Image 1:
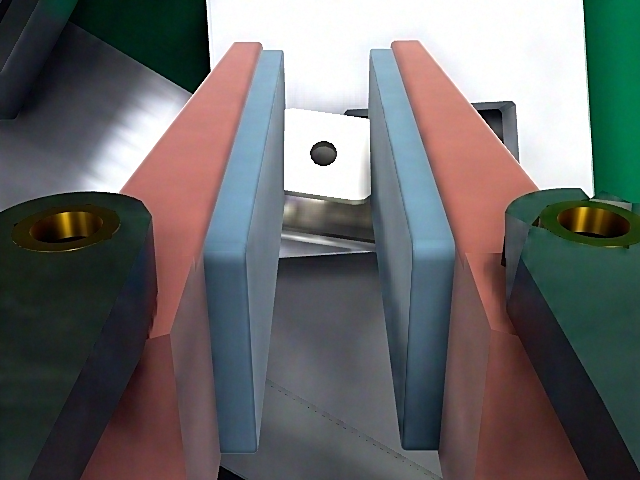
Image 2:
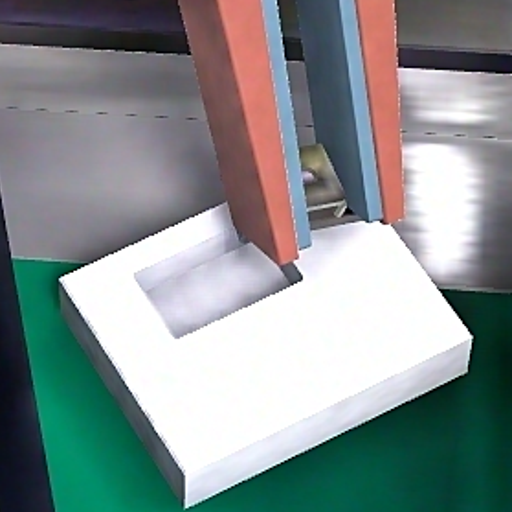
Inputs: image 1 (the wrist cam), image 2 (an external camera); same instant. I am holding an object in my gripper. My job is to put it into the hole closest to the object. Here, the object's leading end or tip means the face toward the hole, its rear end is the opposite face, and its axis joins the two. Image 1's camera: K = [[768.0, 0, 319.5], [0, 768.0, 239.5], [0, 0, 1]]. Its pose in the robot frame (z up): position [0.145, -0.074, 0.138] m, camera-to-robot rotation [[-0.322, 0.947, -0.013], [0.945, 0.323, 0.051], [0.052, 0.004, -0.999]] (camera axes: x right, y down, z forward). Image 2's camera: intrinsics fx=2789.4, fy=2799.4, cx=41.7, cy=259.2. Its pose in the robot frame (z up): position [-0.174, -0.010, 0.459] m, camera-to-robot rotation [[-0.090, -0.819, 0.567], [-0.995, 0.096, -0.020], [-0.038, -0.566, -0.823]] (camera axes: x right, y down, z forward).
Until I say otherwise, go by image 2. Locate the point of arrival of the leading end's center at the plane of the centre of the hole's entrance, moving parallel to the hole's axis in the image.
(293, 215)
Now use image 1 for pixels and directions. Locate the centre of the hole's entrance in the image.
(433, 157)
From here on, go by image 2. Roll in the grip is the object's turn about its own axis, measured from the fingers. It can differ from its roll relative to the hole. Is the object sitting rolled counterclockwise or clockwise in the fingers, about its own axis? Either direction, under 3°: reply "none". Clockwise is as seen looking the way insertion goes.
Clockwise
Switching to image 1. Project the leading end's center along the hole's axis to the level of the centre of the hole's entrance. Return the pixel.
(314, 197)
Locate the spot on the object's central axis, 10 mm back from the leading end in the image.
(314, 171)
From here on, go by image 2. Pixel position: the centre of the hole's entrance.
(217, 276)
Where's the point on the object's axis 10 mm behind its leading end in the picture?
(306, 175)
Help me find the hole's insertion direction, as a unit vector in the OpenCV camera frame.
[0.04, 0.57, 0.82]
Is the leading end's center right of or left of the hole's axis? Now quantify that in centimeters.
1.4 cm right
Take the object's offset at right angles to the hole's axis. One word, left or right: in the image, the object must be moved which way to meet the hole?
left
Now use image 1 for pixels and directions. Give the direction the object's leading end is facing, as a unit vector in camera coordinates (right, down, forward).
[0.01, 0.28, 0.96]
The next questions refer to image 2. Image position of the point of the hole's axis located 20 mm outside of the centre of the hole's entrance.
(219, 216)
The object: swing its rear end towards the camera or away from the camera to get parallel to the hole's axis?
Away
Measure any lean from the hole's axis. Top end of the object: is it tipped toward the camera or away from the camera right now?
toward
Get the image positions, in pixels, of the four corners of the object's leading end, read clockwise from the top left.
(219, 171), (348, 147), (370, 219), (240, 244)
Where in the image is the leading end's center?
(294, 195)
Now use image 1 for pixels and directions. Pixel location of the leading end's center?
(315, 195)
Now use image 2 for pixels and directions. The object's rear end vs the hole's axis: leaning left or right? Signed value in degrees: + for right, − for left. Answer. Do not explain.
11
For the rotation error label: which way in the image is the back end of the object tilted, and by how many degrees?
Right, 11°
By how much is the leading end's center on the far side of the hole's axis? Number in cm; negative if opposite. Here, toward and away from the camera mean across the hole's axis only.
1.5
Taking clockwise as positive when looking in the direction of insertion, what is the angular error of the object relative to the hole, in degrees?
13°
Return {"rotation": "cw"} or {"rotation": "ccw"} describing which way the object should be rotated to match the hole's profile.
{"rotation": "ccw"}
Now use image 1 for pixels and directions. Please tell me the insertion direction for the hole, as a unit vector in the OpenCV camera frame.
[-0.05, 0.00, 1.00]
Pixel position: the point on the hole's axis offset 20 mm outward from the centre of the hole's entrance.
(462, 142)
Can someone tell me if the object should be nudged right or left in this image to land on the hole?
It should be nudged right.
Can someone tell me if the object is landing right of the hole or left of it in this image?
It's landing left of it.
